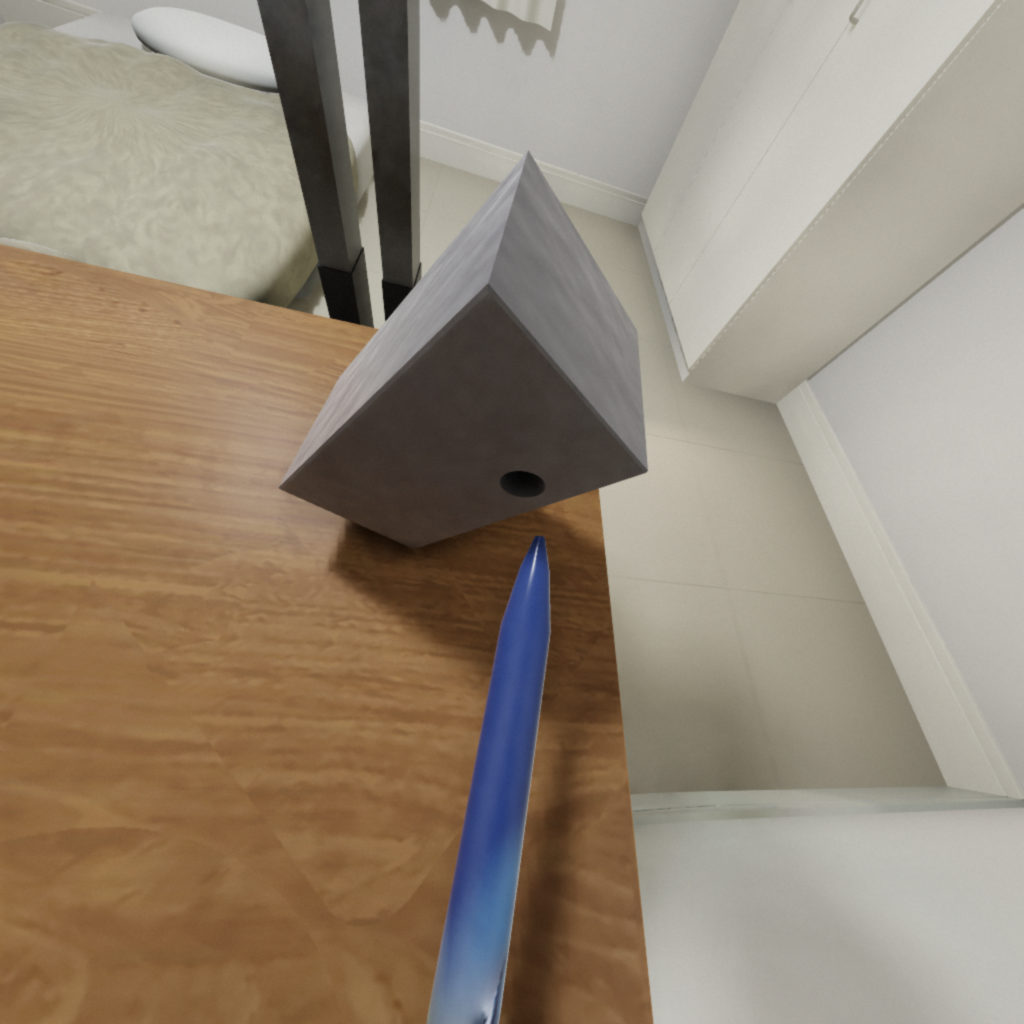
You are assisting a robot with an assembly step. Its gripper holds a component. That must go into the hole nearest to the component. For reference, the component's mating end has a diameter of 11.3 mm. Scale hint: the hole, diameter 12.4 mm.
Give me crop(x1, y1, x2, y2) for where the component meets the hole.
crop(360, 370, 720, 730)
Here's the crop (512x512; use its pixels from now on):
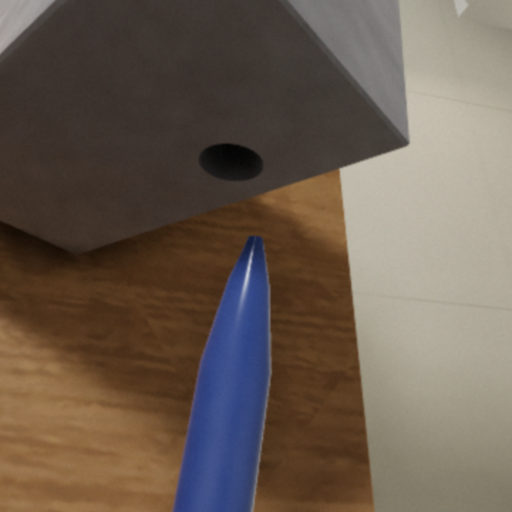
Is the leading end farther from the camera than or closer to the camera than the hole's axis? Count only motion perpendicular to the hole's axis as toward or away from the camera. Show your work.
Leading end at [255, 237], hole at [231, 163]
Gap along the axis ≈ 16.0 mm
Pushed straight in, it lands at [263, 159]
Its miss has a component of 8.0 px closer to the camera
Scale that way ≈ 3.03 px/mm
Offset = 8.0 / 3.03 = 2.6 mm
Final answer: Closer
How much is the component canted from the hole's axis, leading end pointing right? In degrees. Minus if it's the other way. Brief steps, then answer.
Leading end at [255, 237]
30 mm back along its center line: [225, 428]
If it were straight, that would be at [236, 432]
The difference has a component of 9.9 px left
At about 6.93 px/mm, that's 9.9 / 6.93 = 1.4 mm
Its tail end leans asin(1.4 / 30) = 3° that way, so its leading end points right
Final answer: 3
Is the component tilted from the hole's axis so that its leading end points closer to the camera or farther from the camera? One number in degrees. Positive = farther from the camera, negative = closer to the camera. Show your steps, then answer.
If it were straight, the component would be seen about 64° from end-on
It's seen about 77° from end-on
Its tail end leans 77 - 64 = 13° farther from the camera, so its leading end points closer to the camera
Final answer: -13
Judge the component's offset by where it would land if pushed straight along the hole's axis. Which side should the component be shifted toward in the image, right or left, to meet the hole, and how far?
Left, 6.0 mm
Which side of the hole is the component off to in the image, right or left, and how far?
Right, 6.0 mm
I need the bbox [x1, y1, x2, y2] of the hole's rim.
[198, 143, 263, 181]
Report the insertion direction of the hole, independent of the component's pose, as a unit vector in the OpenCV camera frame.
[0.13, -0.86, 0.49]
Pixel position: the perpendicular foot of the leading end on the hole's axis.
[220, 239]
